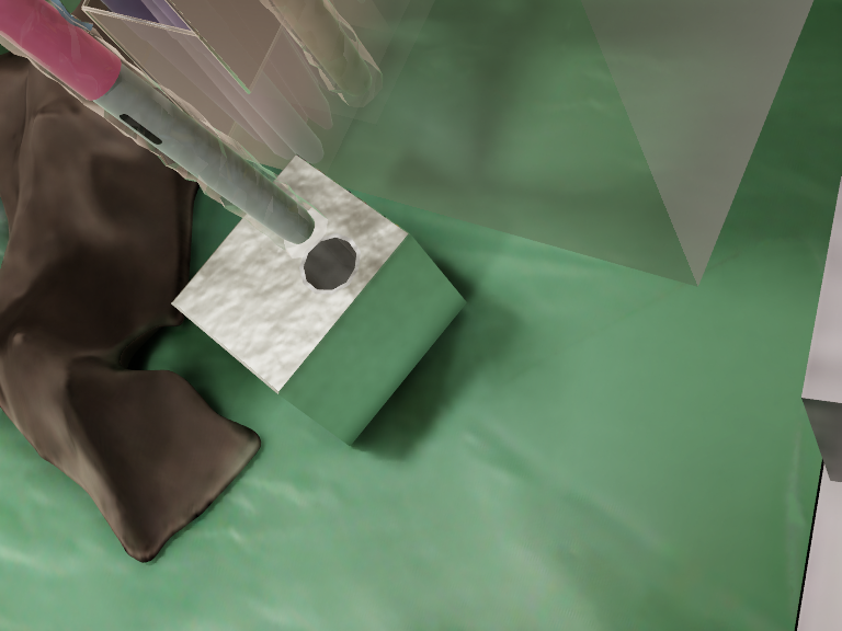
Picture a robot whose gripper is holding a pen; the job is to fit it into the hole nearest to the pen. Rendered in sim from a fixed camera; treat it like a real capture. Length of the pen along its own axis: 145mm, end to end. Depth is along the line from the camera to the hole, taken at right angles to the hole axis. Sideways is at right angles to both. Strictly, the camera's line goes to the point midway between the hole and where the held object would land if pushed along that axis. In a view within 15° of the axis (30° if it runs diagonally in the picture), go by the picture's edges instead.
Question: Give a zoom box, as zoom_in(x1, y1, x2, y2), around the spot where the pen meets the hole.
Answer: zoom_in(130, 80, 410, 360)
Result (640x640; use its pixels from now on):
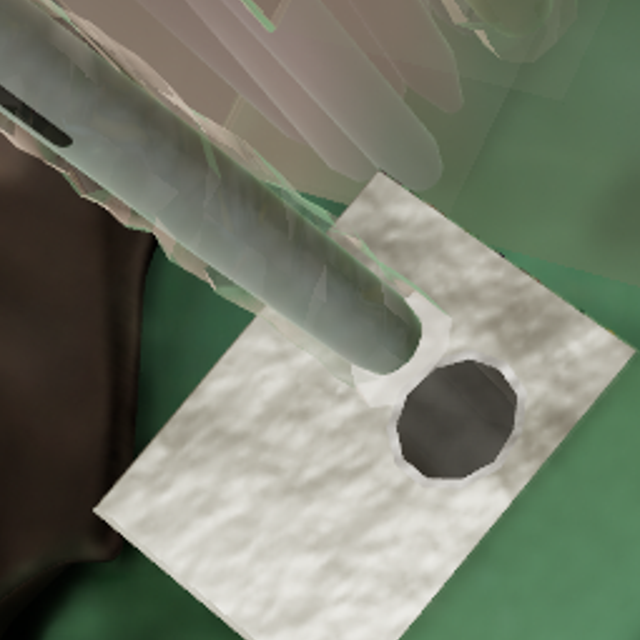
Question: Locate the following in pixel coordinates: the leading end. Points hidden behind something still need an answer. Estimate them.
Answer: x=400, y=349
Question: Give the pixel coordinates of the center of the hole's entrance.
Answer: x=456, y=419
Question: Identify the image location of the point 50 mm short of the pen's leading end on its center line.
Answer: x=126, y=141
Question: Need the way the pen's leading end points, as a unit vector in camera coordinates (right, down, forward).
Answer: [0.57, 0.43, 0.70]
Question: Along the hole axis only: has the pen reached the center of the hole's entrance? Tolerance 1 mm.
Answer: No
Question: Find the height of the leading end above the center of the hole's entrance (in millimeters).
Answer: 24.2 mm
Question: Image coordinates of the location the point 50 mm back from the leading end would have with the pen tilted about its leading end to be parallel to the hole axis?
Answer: x=216, y=163
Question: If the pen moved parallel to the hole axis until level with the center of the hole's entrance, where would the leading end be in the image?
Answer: x=475, y=424
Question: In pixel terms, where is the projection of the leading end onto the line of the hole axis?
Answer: x=381, y=343
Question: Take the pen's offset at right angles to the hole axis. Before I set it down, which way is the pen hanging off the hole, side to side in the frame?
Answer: Right
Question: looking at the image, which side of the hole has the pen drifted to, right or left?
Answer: right
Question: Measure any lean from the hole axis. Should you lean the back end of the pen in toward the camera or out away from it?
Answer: toward
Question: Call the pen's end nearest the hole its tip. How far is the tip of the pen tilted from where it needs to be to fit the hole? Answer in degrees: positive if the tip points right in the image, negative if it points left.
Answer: +6°
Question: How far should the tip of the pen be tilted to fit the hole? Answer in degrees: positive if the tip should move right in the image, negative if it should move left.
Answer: -6°
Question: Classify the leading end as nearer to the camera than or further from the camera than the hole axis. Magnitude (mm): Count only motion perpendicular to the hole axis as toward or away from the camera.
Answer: Nearer, 2.7 mm
